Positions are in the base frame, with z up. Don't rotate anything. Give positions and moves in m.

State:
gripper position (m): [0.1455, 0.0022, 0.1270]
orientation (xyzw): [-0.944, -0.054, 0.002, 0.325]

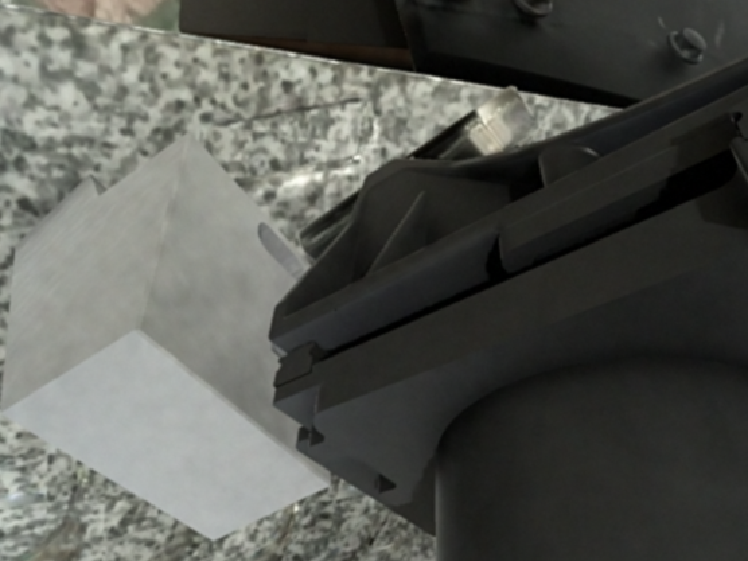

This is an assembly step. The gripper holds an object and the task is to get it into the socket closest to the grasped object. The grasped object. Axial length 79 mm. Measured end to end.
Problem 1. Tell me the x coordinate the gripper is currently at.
0.1455 m
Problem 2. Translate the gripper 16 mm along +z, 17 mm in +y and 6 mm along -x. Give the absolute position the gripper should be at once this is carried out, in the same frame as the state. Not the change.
[0.1395, 0.0192, 0.1430]
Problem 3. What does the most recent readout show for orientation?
[-0.944, -0.054, 0.002, 0.325]
